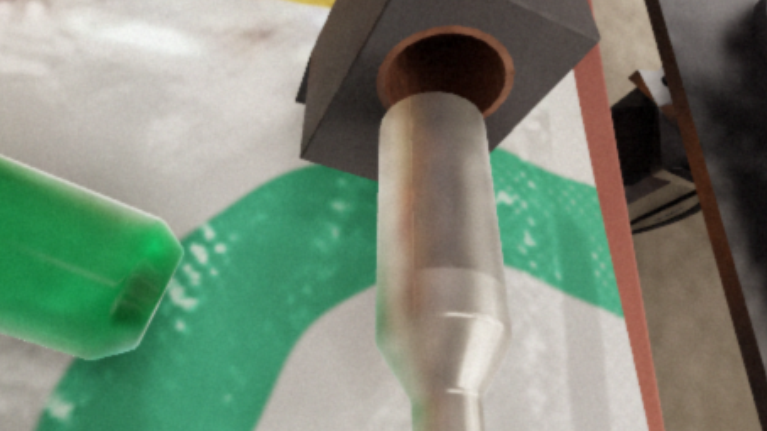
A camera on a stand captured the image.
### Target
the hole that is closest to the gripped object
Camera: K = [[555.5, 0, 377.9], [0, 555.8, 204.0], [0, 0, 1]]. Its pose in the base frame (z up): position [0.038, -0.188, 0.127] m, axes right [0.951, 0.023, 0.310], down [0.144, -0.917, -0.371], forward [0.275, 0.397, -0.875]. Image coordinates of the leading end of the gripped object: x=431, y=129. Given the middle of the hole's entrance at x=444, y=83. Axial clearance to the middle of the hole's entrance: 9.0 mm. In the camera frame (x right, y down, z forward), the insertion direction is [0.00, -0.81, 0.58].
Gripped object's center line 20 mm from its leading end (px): x=438, y=232
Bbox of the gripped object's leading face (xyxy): [379, 89, 484, 163]
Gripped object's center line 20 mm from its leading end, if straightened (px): x=439, y=234

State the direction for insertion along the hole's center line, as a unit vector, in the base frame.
[0.05, 0.98, -0.21]

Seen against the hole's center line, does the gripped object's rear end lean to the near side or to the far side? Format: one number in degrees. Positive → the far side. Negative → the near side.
-1

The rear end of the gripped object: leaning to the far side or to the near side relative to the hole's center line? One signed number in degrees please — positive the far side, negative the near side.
-1

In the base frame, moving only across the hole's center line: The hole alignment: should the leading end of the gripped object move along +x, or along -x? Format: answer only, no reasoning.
+x

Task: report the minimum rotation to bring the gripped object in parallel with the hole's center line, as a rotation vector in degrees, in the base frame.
[1, 0, 1]

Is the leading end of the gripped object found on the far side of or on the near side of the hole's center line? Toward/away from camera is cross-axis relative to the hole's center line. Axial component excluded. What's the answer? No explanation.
Far side

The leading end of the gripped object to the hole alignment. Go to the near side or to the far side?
Near side

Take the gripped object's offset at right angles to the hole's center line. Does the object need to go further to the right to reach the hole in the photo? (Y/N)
Y

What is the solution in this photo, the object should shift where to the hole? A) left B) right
B

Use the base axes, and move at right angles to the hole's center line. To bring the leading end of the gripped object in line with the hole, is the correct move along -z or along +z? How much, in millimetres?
2.2 mm +z
